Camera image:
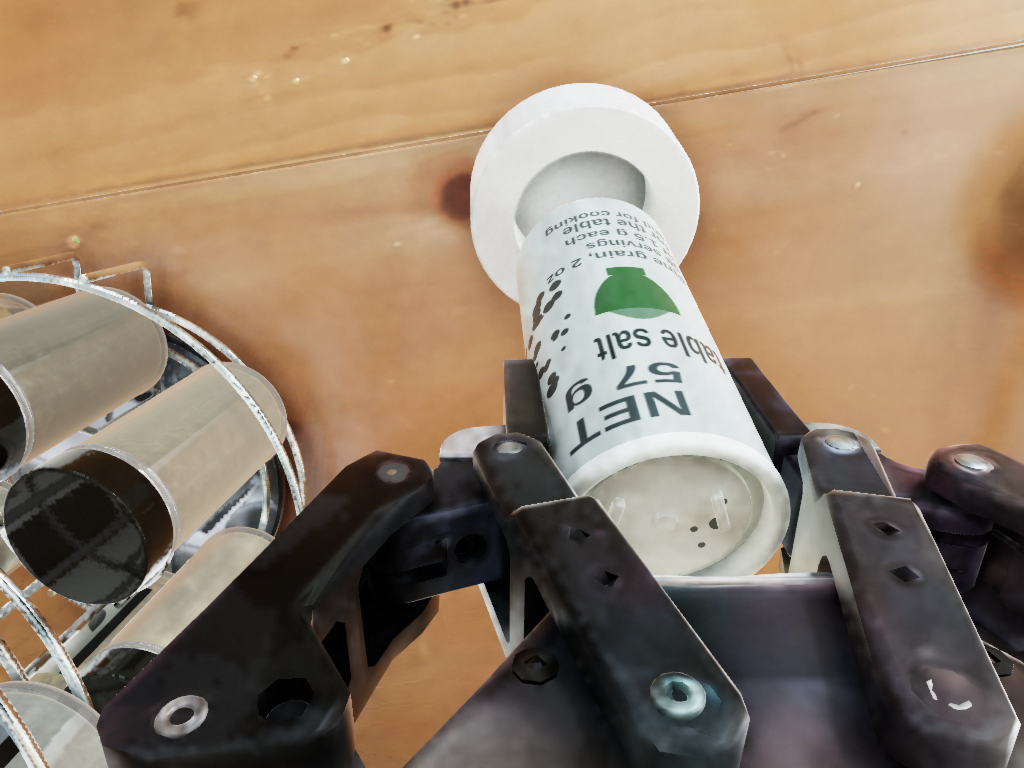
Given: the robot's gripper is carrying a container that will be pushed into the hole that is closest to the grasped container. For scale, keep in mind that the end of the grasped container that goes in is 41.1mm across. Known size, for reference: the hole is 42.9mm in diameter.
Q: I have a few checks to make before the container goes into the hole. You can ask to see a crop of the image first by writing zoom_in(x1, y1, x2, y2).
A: zoom_in(240, 30, 810, 600)
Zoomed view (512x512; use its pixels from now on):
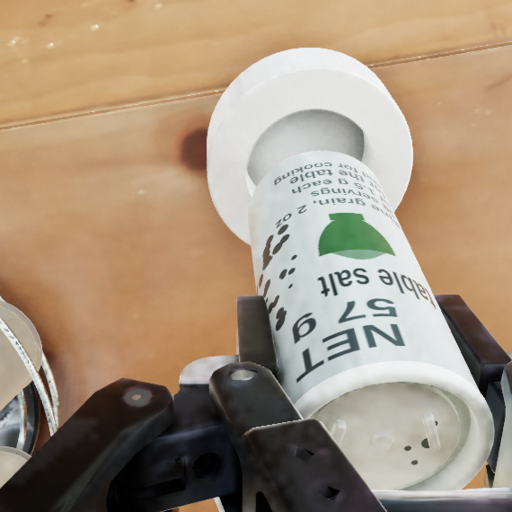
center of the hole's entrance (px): (310, 172)
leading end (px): (315, 213)
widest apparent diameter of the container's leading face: 138 px
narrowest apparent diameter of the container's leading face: 119 px
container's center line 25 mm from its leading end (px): (328, 257)
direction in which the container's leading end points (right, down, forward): [-0.05, -0.60, 0.80]
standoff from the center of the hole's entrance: 28.3 mm
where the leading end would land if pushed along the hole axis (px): (304, 173)
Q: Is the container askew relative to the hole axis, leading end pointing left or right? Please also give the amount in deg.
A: 0 degrees
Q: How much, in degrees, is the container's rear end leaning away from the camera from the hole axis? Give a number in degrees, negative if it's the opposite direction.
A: 0
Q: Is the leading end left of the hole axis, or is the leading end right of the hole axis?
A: left
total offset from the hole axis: 2.0 mm
